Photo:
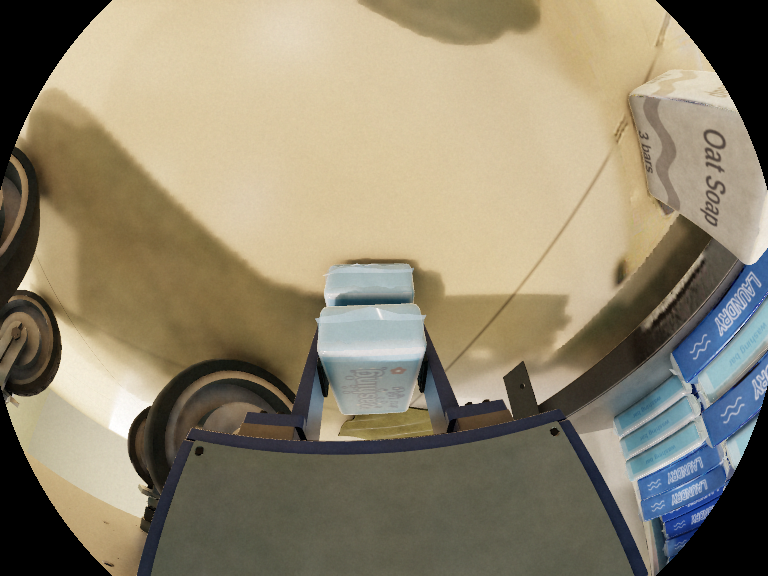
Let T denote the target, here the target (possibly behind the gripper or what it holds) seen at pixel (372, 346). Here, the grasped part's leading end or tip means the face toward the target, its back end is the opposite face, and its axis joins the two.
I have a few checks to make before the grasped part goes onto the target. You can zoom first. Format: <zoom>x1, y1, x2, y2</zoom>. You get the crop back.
<zoom>250, 260, 430, 440</zoom>
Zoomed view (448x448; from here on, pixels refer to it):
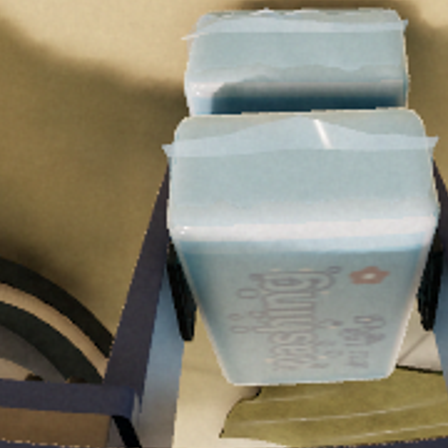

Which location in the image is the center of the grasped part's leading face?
(302, 225)

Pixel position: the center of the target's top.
(303, 214)

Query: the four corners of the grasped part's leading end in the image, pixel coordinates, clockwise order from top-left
(180, 110), (416, 102), (381, 296), (228, 302)

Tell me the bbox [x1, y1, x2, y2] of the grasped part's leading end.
[180, 102, 416, 302]

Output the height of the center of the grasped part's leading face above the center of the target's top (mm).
5.8 mm

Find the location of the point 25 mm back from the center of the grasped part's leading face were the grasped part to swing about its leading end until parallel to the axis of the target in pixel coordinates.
(299, 311)

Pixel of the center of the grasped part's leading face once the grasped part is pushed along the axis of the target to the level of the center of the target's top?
(303, 207)

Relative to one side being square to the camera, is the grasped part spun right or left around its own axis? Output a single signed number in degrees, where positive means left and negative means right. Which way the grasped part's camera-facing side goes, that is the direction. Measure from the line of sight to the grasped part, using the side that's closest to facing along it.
0

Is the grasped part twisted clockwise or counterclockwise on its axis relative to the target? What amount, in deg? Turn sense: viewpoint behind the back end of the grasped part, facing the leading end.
clockwise, 2°

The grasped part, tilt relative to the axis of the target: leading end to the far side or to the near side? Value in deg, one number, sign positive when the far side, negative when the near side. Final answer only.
-4

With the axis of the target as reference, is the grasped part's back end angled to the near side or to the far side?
far side

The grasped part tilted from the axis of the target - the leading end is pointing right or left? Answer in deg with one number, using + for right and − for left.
-4

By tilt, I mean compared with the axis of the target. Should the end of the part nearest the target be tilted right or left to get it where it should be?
right

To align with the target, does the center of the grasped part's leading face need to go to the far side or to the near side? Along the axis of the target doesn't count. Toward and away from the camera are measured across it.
far side

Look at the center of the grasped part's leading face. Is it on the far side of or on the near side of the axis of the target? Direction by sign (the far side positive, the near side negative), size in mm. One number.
-3.1
